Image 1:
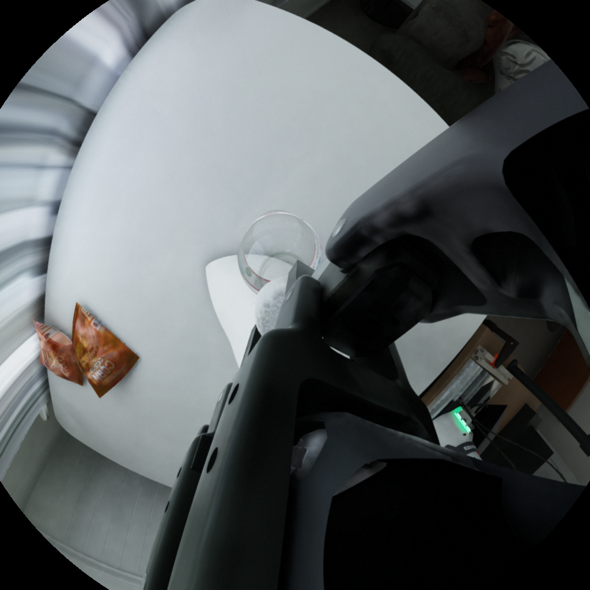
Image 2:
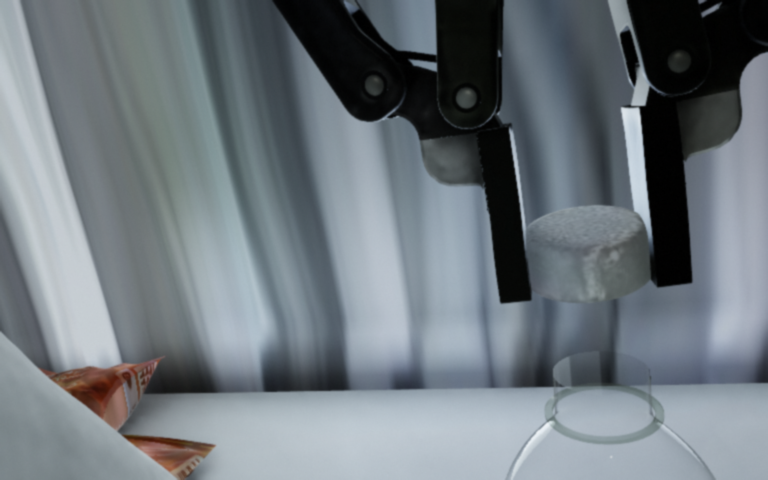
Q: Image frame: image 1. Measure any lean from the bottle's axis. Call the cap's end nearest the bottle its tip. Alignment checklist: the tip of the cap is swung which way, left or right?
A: left
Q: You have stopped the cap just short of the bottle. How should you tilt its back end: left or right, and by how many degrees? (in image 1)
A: Left, 4°
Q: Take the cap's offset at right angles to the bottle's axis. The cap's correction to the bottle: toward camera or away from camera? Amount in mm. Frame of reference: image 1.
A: Toward camera, 2.0 mm.
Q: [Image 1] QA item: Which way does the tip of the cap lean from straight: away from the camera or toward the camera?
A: The tip leans 7° toward the camera.
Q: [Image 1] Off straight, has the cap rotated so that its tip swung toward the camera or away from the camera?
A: Toward the camera
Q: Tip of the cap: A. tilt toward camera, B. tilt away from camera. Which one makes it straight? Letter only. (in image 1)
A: B
